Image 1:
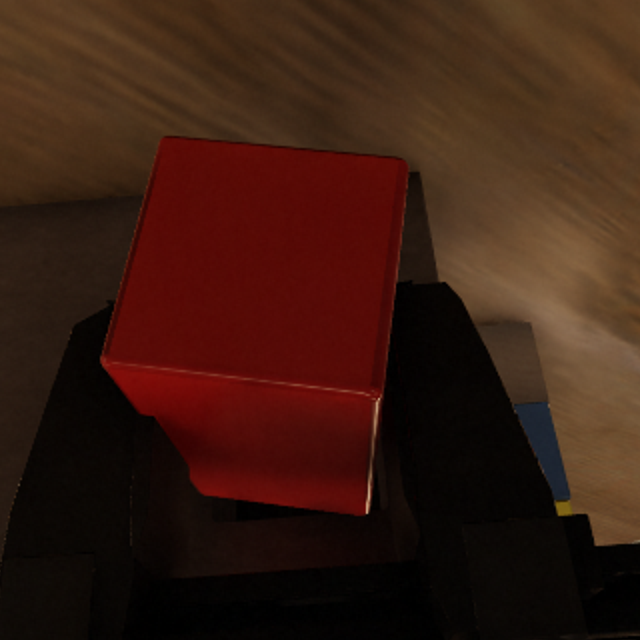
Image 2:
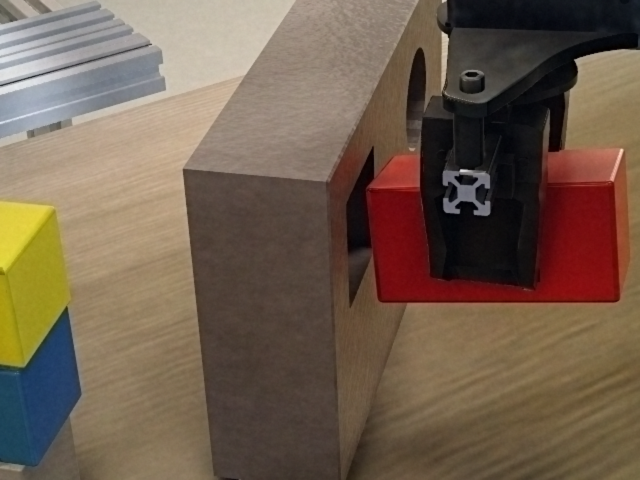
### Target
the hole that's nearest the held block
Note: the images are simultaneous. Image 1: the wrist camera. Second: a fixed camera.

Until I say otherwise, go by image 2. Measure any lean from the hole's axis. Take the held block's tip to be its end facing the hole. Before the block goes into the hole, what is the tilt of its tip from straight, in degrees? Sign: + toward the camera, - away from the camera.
-4.6°

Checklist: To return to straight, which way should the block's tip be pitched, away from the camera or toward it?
The tip should be pitched 4.6° toward the camera.

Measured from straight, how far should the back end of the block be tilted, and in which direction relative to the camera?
4.6°, away from the camera

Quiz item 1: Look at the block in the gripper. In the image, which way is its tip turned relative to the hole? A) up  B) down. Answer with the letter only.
B

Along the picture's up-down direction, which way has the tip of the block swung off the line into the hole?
Downward
